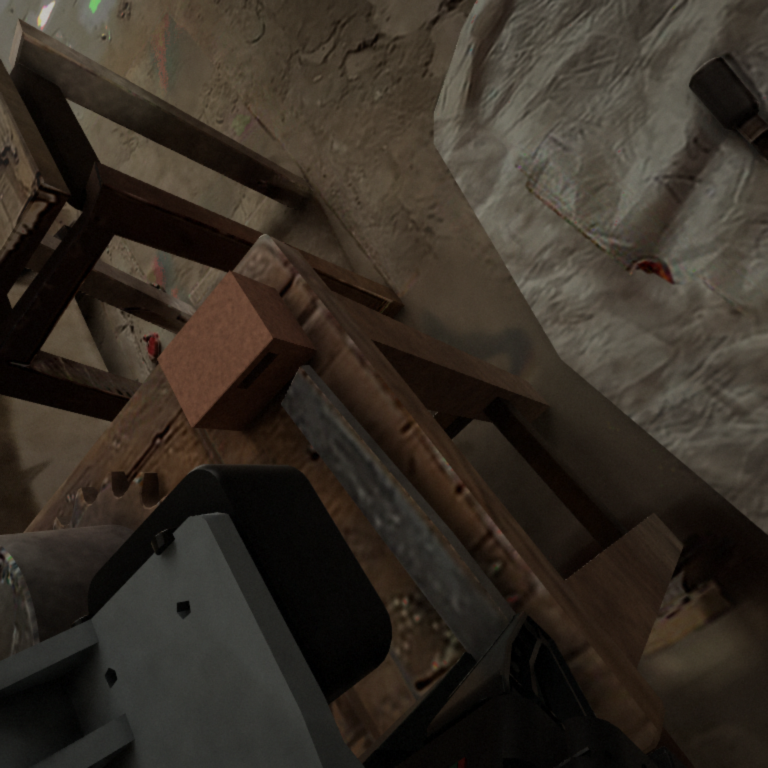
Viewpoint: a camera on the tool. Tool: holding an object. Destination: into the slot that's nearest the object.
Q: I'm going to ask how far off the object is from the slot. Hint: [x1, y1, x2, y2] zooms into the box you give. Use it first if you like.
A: [160, 190, 490, 520]
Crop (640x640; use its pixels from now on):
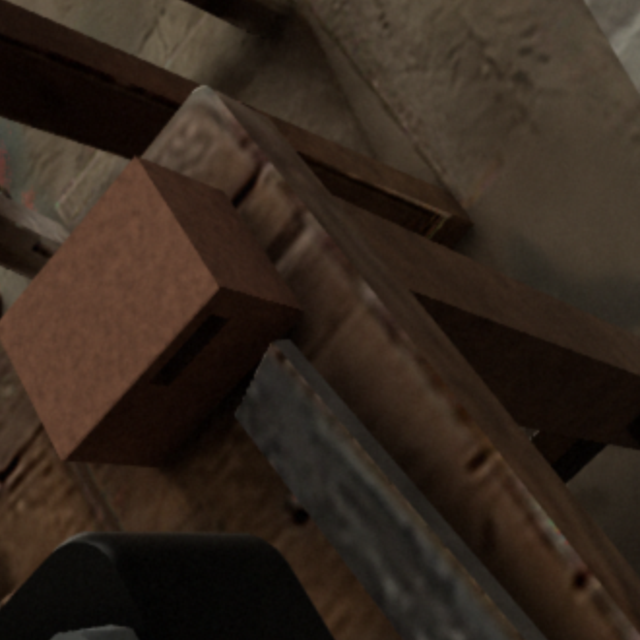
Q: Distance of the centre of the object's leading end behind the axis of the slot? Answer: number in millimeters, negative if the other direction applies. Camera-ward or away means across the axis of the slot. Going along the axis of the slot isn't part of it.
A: -1.4
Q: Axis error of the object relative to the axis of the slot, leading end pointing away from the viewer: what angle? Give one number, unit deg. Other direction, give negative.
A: -1
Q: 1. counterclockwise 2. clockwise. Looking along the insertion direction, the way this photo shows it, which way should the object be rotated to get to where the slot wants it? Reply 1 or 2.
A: 2
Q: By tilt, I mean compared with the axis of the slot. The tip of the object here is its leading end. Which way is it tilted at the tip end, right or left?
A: left
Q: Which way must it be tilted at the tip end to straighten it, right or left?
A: right
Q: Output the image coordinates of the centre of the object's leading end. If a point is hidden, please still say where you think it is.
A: (259, 374)
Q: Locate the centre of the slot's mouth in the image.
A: (189, 351)
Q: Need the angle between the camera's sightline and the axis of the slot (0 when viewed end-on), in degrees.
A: 57
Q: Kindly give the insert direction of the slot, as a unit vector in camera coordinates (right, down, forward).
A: [-0.53, -0.74, 0.42]
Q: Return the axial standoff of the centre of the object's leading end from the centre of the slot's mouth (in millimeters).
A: 14.5
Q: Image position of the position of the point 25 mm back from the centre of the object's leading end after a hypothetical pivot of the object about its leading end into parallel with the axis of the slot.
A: (318, 467)
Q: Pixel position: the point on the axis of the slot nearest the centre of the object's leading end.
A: (219, 401)
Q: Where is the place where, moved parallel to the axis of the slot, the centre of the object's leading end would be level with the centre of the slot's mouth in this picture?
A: (228, 324)
